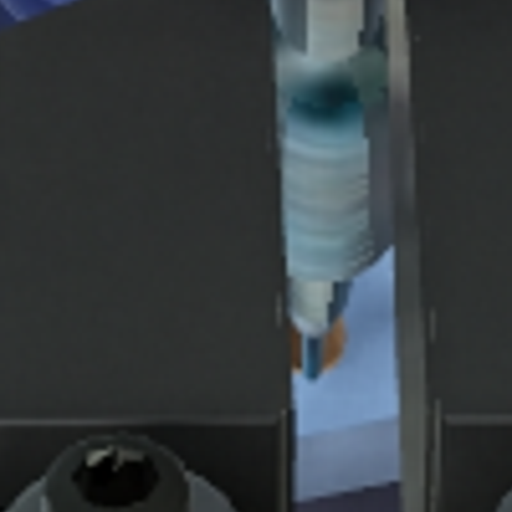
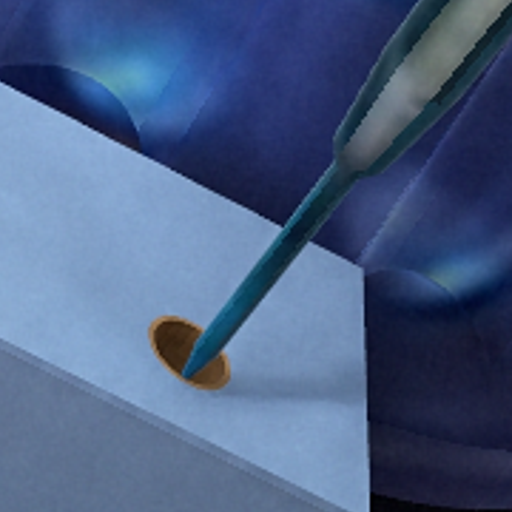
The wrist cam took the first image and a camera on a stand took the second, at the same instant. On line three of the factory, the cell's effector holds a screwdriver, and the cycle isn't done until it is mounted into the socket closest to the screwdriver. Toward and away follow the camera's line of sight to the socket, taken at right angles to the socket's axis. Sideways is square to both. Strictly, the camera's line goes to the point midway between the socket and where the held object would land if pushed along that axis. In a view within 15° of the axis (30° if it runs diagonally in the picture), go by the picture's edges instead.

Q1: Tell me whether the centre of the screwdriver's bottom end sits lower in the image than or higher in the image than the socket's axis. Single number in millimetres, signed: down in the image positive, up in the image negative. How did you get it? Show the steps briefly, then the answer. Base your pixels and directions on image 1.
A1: Lower end at (311, 378), socket at (309, 336)
Gap along the axis ≈ 0.6 mm
Pushed straight in, it lands at (311, 380)
Its miss has a component of 44.0 px down in the image
Scale that way ≈ 12.0 px/mm
Offset = 44.0 / 12.0 = 3.7 mm
=> 3.7

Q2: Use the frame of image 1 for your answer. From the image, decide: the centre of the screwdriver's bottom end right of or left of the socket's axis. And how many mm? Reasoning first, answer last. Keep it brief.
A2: Lower end at (311, 378), socket at (309, 336)
Gap along the axis ≈ 0.6 mm
Pushed straight in, it lands at (311, 380)
Its miss has a component of 1.4 px right
Scale that way ≈ 12.4 px/mm
Offset = 1.4 / 12.4 = 0.1 mm
=> 0.1 mm right

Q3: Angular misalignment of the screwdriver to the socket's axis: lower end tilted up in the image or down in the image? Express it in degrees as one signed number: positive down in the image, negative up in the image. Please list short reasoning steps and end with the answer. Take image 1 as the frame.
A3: Lower end at (311, 378)
50 mm back along its center line: (315, 174)
If it were straight, that would be at (322, 191)
The difference has a component of 17.6 px up in the image
At about 14.49 px/mm, that's 17.6 / 14.49 = 1.2 mm
Its tail end leans asin(1.2 / 50) = 1° that way, so its lower end points down in the image
=> 1
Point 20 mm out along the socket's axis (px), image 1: (313, 267)
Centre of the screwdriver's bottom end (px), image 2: (185, 376)
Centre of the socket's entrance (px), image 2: (189, 352)
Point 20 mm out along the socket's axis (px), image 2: (372, 120)
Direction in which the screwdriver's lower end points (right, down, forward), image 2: [-0.46, 0.66, 0.59]
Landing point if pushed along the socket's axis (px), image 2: (180, 383)

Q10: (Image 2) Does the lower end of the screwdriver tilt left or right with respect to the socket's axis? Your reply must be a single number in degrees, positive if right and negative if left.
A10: 1
